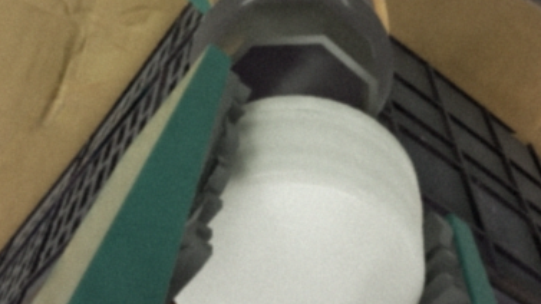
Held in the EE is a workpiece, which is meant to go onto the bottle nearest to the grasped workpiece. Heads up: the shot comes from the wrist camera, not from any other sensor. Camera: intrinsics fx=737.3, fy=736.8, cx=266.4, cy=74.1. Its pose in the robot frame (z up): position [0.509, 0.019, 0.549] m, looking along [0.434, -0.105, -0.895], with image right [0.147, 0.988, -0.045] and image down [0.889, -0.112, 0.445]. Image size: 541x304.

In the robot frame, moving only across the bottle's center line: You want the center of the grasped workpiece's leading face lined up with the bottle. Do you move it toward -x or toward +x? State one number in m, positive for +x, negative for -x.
-0.0074

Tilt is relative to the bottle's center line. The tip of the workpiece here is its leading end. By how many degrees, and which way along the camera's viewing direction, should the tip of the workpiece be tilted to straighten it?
3° away from the camera

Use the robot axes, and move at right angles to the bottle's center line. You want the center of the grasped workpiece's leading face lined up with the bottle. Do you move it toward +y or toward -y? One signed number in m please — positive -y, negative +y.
0.0007

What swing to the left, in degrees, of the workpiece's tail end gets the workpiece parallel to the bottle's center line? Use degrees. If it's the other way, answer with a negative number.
-4

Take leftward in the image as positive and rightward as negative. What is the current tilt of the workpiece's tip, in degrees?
-4°

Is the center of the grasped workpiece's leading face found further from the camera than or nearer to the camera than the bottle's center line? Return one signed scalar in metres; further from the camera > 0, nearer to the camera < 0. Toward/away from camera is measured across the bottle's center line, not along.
0.0072

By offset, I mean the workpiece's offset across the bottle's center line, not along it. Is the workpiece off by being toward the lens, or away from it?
Away from the lens, 7.2 mm.

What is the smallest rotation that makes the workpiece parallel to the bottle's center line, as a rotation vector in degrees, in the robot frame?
[-4, -2, 0]

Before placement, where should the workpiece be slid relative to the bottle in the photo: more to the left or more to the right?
It should be slid more to the left.

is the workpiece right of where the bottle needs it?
yes

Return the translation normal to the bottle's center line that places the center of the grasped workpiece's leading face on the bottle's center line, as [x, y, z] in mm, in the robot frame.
[-7.4, -0.7, 0.0]

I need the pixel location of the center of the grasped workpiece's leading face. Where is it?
[300, 193]

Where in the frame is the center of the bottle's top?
[290, 116]

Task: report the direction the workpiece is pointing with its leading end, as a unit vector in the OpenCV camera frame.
[0.11, -0.49, 0.87]

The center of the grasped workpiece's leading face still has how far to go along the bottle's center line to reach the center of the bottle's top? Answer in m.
0.0118 m

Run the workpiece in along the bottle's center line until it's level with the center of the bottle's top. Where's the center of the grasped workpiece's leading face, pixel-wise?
[300, 153]

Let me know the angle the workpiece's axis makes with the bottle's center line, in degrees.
5
